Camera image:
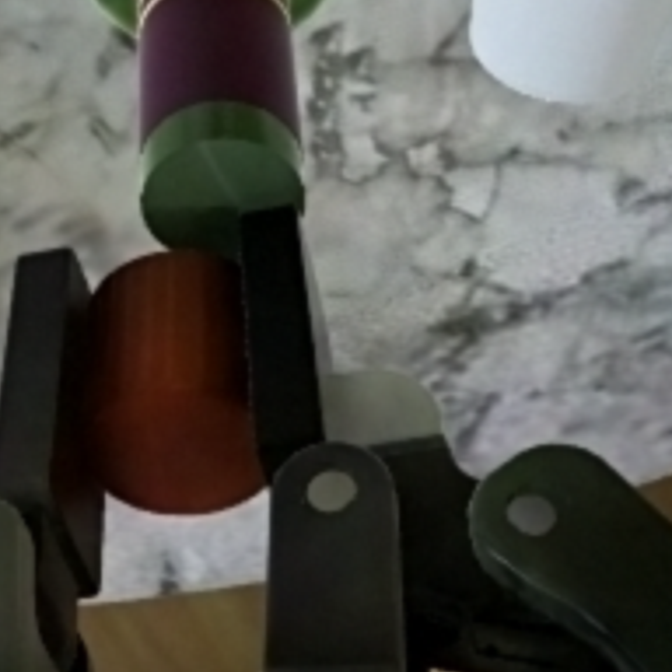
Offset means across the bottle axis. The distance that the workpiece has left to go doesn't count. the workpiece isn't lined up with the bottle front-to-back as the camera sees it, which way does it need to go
forward, toward the camera
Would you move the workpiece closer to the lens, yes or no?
Yes
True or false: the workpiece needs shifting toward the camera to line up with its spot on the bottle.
True
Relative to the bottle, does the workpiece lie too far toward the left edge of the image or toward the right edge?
It lies too far toward the left edge.
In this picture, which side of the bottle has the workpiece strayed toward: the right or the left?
It has strayed toward the left.
